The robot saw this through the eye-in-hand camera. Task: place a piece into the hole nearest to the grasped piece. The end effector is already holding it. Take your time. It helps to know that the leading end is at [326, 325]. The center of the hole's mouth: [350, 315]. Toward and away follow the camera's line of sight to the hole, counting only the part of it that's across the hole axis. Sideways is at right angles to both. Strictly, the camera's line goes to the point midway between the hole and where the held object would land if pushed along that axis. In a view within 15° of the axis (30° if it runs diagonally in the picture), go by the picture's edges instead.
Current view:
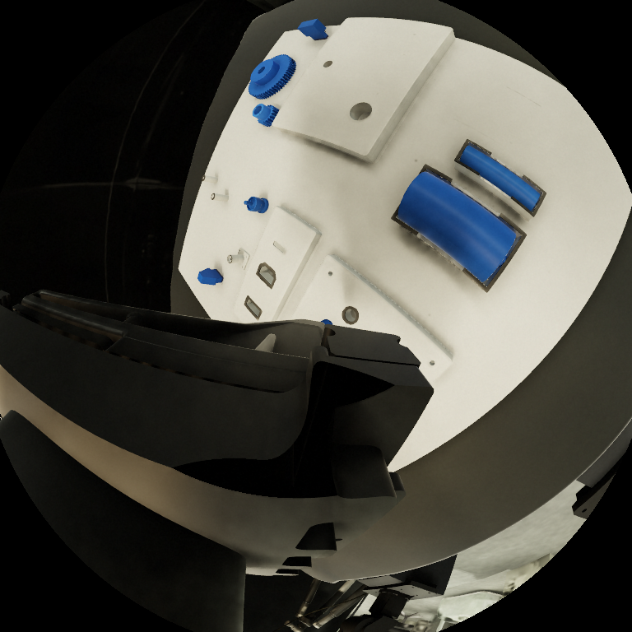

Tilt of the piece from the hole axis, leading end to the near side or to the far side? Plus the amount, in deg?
Hard to tell from this view: probably between 12 deg to the near side and 29 deg to the far side. I'd look again from closer, or from another side.
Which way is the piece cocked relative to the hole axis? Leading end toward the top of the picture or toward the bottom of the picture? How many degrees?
Unclear from this view: somewhere between 36 deg up and 4 deg down. I'd look again from closer, or from another side.
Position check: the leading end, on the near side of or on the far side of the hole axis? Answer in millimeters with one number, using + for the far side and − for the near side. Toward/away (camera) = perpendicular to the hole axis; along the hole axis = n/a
+3.0
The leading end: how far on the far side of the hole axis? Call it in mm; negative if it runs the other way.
+3.0
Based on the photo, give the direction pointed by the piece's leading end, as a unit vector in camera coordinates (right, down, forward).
[0.42, -0.24, 0.88]
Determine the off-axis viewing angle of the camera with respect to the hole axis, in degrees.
28 deg
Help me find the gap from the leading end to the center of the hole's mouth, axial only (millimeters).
26.4 mm
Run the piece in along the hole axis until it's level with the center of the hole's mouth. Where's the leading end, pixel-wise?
[346, 317]
